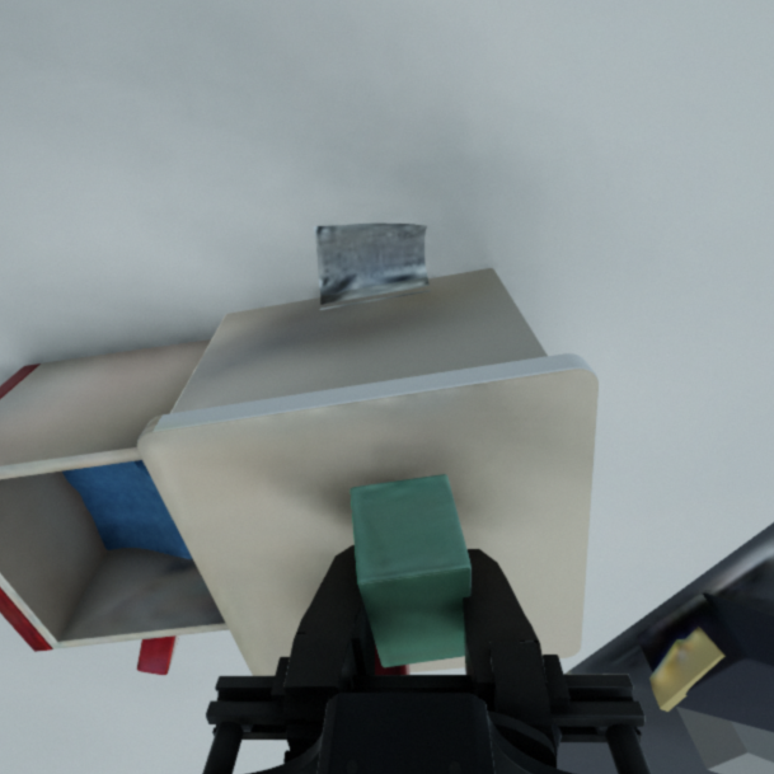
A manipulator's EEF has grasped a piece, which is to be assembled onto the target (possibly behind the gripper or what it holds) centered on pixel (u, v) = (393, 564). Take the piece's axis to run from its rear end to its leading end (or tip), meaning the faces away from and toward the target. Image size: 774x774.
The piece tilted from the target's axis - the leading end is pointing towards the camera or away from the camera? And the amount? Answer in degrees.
10 deg towards

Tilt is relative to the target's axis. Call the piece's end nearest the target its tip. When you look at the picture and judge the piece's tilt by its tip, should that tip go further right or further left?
The tip should go further right.

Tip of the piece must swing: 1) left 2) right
2

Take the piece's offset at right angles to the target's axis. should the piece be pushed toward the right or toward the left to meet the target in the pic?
toward the left

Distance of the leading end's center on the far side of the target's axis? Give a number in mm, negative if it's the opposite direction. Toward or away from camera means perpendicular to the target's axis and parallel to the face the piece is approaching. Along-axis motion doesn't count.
-27.7

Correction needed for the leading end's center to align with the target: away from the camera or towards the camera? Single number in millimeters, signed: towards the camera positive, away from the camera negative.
-27.7
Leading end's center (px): (405, 532)
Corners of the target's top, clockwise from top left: (122, 430), (611, 363), (580, 658), (258, 688)
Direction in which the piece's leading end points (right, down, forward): [-0.09, -0.65, 0.76]
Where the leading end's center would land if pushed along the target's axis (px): (403, 511)
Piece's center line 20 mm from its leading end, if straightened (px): (409, 584)
